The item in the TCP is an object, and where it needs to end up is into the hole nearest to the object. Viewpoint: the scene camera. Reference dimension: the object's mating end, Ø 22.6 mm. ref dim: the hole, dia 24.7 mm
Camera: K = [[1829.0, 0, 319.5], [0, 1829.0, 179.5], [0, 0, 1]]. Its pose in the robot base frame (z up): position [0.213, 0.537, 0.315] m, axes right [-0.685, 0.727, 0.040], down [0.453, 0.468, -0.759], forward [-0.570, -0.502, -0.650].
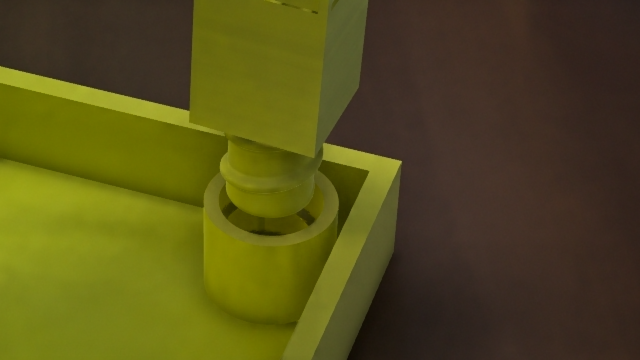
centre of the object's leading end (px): (269, 191)
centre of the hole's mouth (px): (271, 200)
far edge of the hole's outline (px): (272, 166)
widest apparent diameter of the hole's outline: 104 px
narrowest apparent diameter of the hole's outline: 69 px
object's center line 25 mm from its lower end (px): (276, 105)
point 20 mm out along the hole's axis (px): (273, 134)
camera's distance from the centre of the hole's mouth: 43.2 cm
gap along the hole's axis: 3.0 mm
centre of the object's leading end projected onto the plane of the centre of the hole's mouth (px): (269, 201)
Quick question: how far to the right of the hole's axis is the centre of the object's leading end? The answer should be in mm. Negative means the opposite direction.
-0.4
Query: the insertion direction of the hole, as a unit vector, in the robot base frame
[0.00, 0.00, -1.00]
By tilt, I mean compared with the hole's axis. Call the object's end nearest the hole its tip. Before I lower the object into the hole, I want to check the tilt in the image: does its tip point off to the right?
No
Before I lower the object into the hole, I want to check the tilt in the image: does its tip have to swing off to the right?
Yes
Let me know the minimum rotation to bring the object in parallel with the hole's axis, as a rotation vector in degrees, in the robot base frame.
[0, 3, 0]
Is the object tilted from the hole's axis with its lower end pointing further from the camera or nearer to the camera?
nearer
